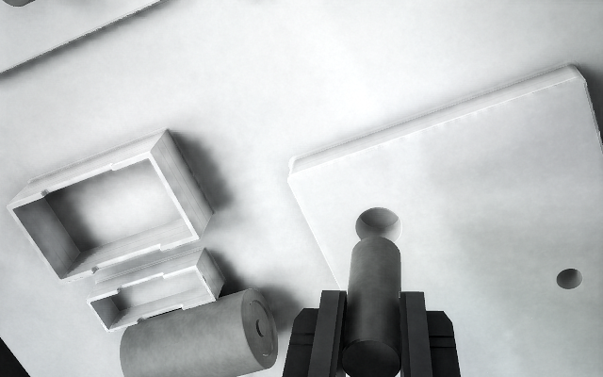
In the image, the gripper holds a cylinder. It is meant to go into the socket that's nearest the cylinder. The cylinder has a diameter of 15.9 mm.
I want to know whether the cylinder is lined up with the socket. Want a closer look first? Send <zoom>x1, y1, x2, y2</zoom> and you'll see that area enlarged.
<zoom>230, 47, 560, 377</zoom>
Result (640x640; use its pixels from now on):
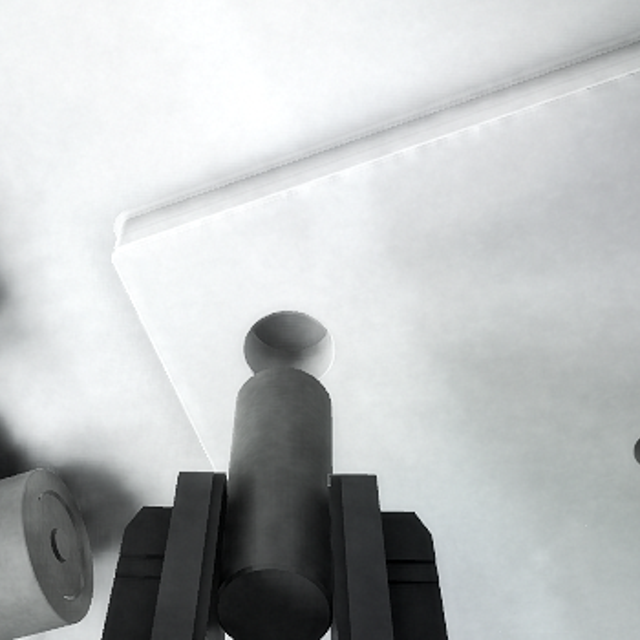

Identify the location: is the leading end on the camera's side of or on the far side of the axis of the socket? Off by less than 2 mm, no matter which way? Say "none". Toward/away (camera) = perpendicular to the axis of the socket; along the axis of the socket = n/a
Camera's side

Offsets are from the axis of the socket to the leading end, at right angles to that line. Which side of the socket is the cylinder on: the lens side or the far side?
the lens side

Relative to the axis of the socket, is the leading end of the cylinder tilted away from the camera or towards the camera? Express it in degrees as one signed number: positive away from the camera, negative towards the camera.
-1
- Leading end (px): [283, 406]
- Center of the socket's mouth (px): [288, 350]
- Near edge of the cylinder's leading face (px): [285, 365]
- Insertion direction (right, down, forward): [0.12, -0.46, 0.88]
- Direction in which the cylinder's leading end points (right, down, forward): [0.12, -0.47, 0.87]
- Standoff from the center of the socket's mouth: 30.5 mm
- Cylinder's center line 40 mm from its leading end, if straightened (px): [275, 563]
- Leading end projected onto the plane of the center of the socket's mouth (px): [288, 316]
